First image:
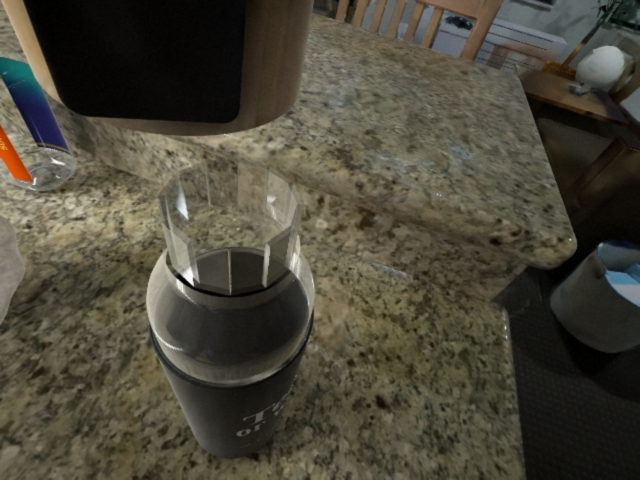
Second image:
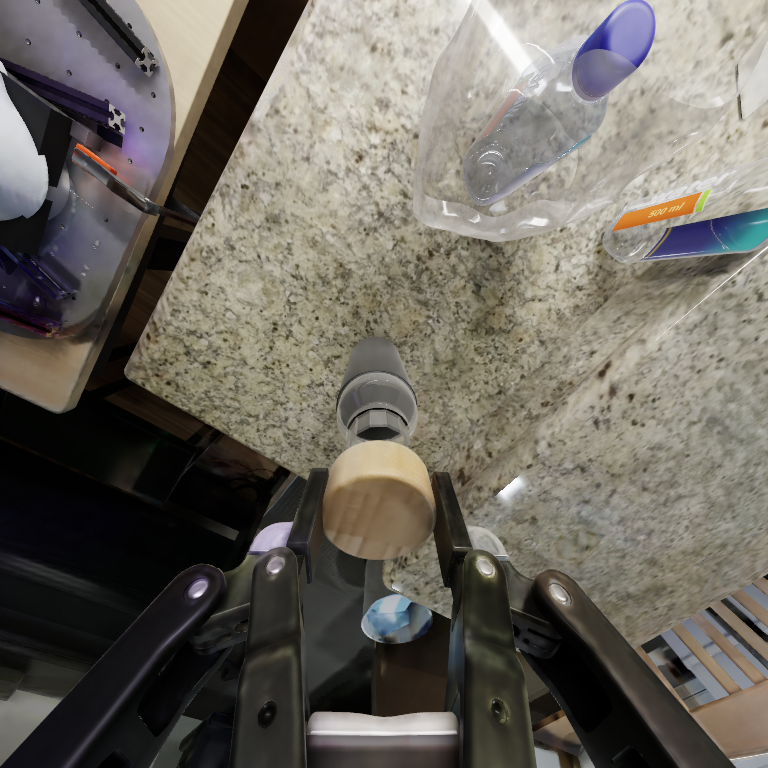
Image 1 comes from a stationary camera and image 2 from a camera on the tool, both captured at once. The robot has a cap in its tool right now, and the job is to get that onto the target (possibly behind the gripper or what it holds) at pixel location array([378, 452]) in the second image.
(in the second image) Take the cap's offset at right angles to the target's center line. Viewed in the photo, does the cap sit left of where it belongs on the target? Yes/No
Yes
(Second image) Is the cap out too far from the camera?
No
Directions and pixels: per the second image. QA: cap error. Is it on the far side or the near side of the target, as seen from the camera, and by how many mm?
Near side, 10 mm
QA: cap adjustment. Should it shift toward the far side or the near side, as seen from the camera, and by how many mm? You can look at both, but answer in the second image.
Far side, 10 mm
